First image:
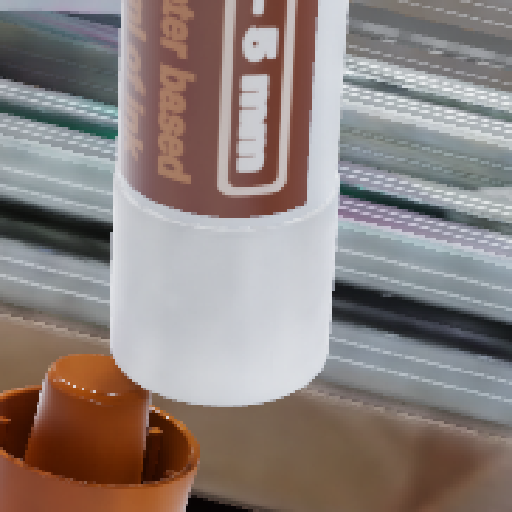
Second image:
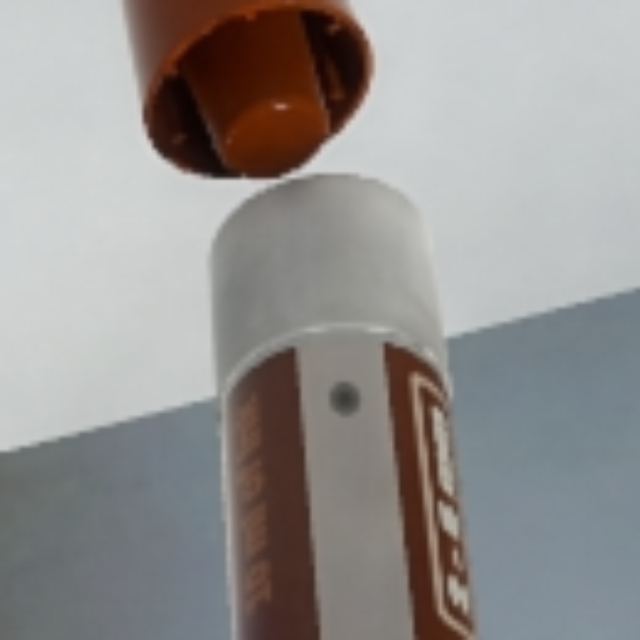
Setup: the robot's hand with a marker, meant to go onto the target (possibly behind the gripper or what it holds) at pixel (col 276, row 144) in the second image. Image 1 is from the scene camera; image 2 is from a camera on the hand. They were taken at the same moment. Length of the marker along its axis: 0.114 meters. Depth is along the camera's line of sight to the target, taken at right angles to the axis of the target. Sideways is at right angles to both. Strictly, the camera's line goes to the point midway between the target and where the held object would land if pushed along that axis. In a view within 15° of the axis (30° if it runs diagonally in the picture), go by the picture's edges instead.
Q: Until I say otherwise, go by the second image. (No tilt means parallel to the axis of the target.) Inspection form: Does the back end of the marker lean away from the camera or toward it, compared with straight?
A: The back end leans 6.7° toward the camera.
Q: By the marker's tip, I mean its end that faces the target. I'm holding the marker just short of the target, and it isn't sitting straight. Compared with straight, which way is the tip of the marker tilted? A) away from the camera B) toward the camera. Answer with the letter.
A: A
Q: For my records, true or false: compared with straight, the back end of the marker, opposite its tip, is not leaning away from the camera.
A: True
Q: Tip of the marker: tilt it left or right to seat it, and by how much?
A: Left by 9.8°
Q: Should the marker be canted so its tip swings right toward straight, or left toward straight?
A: Left
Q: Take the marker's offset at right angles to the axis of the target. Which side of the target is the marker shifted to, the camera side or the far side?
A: The far side, 9.1 mm.
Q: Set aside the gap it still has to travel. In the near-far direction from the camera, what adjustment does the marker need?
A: Move it nearer the camera.
